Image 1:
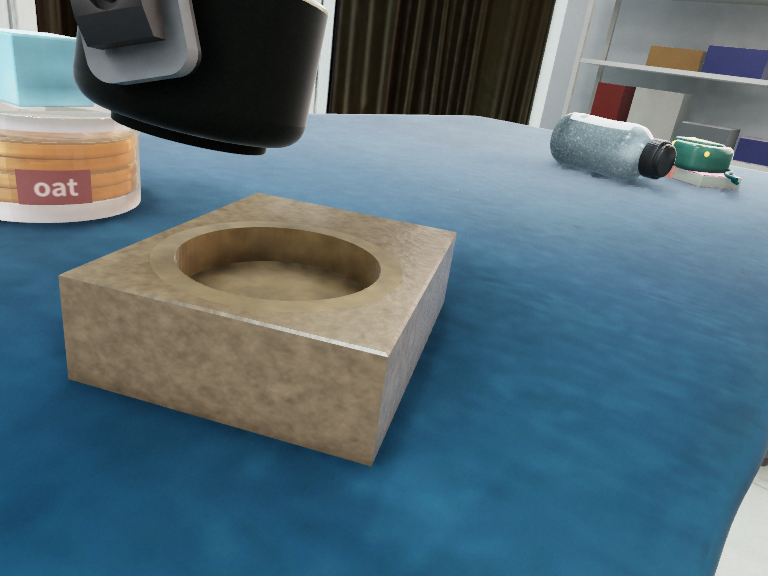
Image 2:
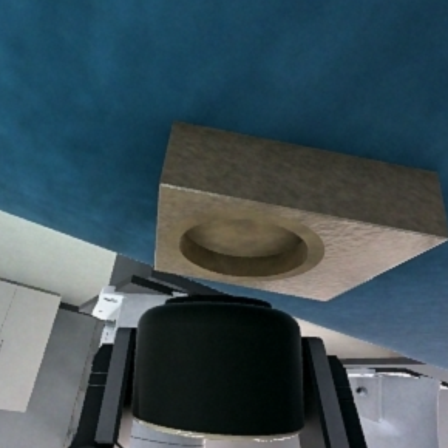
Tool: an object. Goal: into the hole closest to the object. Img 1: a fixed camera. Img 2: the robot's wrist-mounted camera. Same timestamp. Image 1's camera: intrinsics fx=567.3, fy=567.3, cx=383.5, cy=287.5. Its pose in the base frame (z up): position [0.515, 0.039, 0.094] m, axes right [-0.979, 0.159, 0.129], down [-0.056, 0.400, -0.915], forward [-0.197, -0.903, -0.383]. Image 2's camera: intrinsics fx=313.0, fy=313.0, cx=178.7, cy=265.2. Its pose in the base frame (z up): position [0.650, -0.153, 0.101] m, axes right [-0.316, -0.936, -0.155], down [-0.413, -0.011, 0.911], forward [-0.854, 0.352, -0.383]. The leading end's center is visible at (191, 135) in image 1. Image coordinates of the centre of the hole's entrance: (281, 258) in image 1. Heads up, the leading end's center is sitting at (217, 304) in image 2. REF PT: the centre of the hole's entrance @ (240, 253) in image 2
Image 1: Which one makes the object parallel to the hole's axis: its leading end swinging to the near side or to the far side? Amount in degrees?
3° to the far side
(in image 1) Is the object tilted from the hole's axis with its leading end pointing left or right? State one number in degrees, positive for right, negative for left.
-9
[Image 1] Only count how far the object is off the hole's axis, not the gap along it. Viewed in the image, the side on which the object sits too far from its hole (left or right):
Left
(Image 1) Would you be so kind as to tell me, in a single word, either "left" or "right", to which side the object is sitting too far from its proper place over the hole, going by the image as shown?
left
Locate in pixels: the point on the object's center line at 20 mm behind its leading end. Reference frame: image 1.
(204, 58)
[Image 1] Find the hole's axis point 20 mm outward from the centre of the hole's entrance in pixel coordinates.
(285, 194)
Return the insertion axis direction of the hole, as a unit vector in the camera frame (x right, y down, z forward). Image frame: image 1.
[-0.13, 0.91, 0.38]
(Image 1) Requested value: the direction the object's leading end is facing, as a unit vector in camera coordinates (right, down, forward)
[-0.26, 0.92, 0.30]
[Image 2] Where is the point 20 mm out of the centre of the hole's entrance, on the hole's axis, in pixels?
(237, 291)
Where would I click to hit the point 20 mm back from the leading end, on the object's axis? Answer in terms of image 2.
(216, 359)
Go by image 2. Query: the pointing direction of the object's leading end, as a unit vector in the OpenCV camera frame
[0.05, -0.96, 0.27]
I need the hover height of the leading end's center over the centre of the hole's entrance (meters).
0.0348
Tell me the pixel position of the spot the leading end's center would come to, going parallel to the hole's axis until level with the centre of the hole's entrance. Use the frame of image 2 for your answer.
(226, 225)
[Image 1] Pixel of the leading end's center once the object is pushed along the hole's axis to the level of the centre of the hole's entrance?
(191, 255)
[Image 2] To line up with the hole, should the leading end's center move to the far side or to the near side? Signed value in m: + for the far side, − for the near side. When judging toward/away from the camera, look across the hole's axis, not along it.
0.0250
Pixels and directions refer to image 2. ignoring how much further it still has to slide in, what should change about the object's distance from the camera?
make it farther
